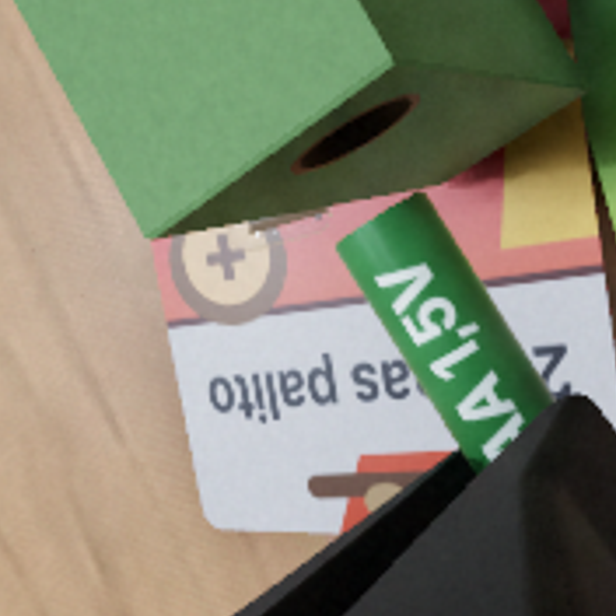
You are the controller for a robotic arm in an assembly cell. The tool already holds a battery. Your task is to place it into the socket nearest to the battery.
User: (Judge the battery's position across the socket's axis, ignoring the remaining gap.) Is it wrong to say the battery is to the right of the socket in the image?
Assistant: Yes

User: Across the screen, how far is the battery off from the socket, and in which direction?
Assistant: 2.1 mm to the left

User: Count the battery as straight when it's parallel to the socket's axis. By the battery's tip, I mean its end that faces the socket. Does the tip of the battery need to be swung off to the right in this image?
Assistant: Yes.

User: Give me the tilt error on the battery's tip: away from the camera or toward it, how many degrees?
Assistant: Toward the camera, 4.6°
